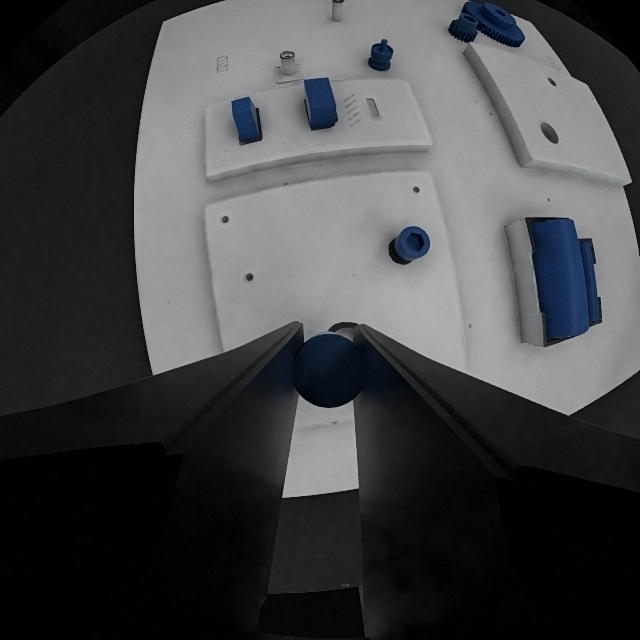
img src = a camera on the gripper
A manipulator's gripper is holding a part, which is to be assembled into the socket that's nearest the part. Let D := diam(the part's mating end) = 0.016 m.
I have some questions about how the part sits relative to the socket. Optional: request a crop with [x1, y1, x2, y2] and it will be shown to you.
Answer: [250, 280, 410, 440]
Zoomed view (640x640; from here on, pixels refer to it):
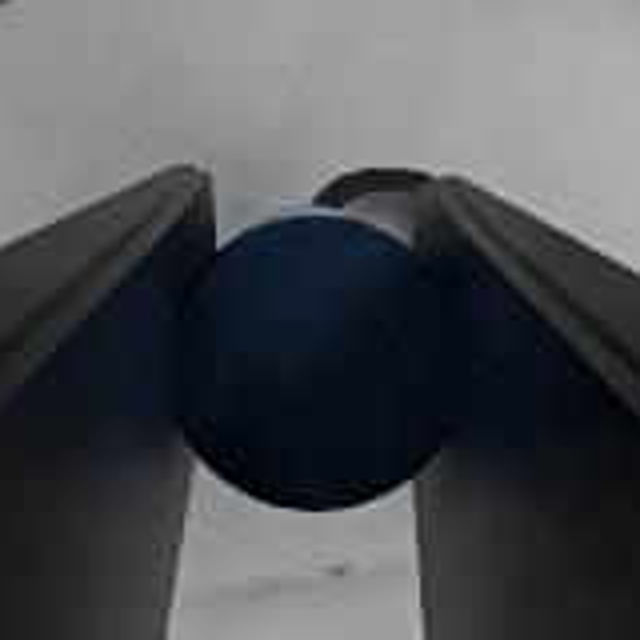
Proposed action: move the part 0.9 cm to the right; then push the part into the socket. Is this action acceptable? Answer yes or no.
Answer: No. Swing the part's rear end 4 degrees toward the bottom of the picture, pivoting on its leading end. Then make that move, and push it straight in.
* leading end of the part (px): [308, 287]
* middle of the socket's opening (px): [389, 269]
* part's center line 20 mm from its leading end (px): [310, 309]
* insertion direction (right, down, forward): [0.00, -0.04, 1.00]
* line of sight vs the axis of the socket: 10 degrees
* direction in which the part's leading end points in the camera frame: [0.02, 0.03, 1.00]
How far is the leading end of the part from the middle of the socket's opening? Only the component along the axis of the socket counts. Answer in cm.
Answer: Can't tell exactly from nearly end-on: roughly 0.2 to 1.5 cm. A look from the side would settle it.
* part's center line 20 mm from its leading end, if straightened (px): [313, 327]
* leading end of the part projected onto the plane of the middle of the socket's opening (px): [305, 268]
